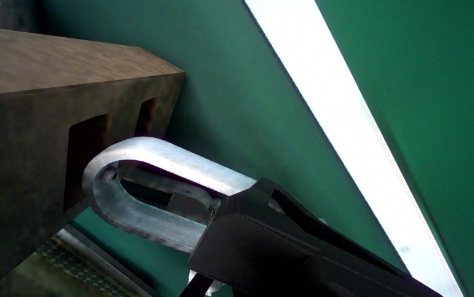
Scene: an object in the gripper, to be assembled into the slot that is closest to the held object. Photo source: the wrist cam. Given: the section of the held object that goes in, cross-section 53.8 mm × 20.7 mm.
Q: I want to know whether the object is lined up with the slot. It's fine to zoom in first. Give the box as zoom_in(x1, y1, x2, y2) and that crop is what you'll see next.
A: zoom_in(0, 47, 250, 297)
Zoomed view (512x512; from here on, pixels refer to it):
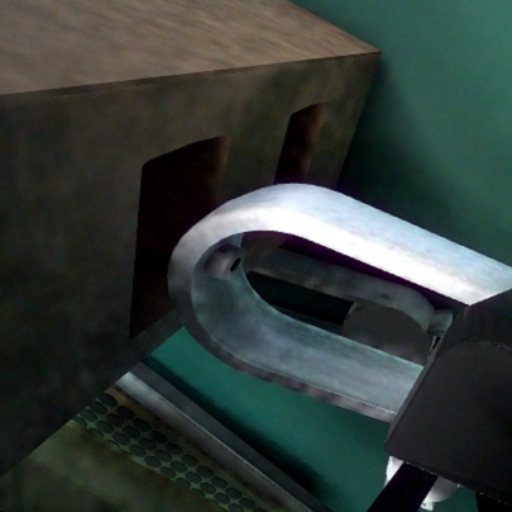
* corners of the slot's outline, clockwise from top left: [142, 158], [232, 129], [203, 286], [128, 343]
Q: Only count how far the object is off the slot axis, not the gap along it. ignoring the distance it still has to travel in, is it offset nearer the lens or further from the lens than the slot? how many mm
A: nearer the lens, 2 mm
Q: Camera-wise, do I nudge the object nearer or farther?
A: farther
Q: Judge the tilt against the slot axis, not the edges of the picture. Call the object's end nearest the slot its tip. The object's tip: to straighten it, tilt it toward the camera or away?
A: Away, by 4°.
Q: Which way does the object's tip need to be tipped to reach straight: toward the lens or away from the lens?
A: Away from the lens, by 4°.
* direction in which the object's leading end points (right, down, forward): [-0.89, -0.41, -0.18]
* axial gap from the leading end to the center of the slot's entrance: 4 mm
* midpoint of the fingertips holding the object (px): [510, 345]
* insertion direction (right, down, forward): [-0.89, -0.45, -0.09]
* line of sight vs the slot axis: 63°
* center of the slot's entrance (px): [180, 237]
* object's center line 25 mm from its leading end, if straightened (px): [281, 285]
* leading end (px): [192, 243]
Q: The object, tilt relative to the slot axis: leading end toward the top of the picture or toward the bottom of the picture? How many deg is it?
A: down, 4°
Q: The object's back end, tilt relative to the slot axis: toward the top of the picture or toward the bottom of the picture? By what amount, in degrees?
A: up, 4°
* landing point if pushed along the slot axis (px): [176, 236]
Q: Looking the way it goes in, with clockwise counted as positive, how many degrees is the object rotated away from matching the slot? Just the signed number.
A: +6
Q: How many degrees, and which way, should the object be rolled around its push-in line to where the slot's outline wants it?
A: 6° counterclockwise.
